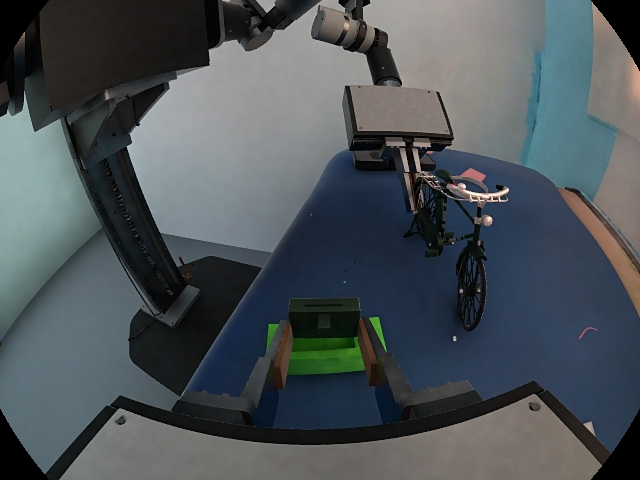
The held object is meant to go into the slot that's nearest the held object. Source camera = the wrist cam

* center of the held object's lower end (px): (325, 330)
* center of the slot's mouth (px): (322, 339)
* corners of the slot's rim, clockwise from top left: (289, 330), (354, 325), (357, 347), (288, 351)
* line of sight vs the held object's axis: 31°
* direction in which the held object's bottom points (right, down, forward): [0.04, 0.78, 0.62]
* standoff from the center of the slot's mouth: 8.8 mm
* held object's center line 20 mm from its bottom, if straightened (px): (324, 313)
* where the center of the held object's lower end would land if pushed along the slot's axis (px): (325, 336)
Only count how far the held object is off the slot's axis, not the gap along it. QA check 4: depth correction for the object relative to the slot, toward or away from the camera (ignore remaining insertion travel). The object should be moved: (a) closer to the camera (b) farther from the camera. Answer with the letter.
a
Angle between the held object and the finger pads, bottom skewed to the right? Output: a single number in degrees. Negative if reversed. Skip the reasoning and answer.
0
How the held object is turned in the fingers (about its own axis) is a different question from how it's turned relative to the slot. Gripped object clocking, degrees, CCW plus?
-2°
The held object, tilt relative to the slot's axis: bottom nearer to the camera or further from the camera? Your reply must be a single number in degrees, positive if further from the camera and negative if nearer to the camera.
0
